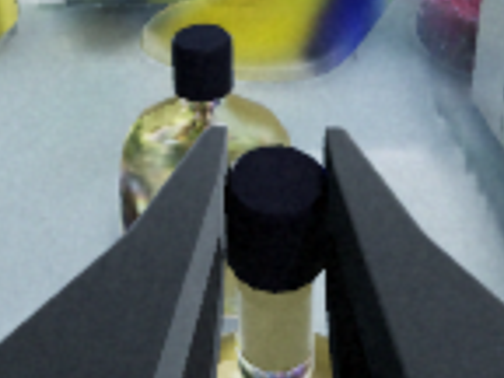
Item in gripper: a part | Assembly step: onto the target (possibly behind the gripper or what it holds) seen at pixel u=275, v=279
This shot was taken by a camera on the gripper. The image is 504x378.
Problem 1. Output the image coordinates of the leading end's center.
(276, 250)

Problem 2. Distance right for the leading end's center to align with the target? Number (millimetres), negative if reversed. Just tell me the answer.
0

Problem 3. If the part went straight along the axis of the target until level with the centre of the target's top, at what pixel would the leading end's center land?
(276, 282)

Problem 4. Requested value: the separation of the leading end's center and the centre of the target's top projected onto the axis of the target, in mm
6

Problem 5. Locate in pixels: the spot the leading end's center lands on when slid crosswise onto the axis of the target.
(274, 248)

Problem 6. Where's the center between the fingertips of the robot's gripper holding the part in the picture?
(275, 158)
